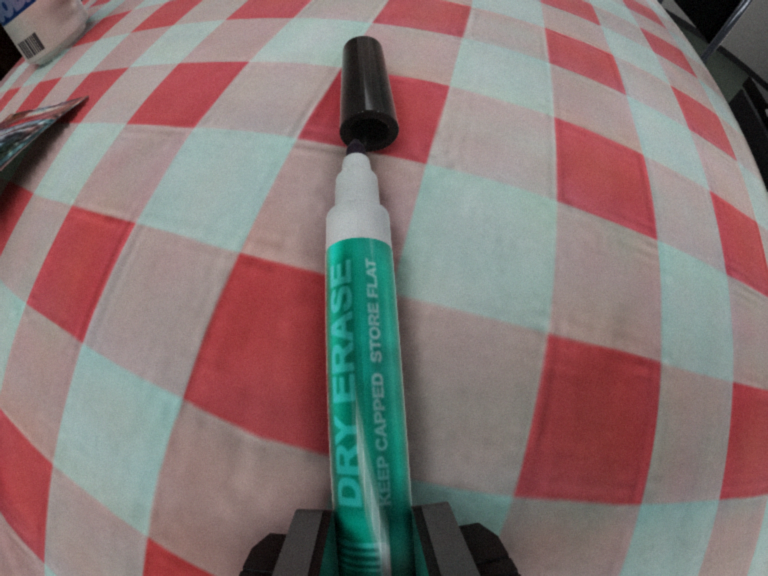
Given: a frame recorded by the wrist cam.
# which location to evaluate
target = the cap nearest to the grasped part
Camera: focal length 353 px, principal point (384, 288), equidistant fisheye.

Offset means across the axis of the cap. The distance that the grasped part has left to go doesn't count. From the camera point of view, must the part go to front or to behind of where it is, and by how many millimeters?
To front, 1.6 mm
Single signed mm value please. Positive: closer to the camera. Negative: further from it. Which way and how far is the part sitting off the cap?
-1.6
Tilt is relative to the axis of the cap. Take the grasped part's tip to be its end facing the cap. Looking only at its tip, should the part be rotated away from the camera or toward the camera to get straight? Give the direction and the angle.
Toward the camera, 2.5°
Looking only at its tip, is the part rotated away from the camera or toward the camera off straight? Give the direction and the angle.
Away from the camera, 2.5°
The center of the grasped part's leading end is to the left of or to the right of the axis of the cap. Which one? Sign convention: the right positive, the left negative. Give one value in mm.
-3.9
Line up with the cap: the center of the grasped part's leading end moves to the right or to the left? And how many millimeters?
right, 3.9 mm
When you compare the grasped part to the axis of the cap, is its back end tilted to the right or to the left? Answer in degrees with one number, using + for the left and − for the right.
0.9
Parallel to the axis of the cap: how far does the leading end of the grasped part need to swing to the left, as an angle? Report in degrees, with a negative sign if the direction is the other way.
0.9
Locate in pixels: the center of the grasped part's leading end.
(355, 140)
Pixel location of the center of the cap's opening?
(369, 132)
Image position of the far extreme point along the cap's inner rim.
(369, 146)
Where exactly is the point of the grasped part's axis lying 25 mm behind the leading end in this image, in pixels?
(357, 212)
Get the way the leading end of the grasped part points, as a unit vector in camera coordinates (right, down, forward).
[-0.06, -0.92, 0.38]
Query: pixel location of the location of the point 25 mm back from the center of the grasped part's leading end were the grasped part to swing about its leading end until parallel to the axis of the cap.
(359, 215)
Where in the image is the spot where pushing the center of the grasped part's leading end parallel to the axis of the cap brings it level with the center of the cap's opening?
(355, 137)
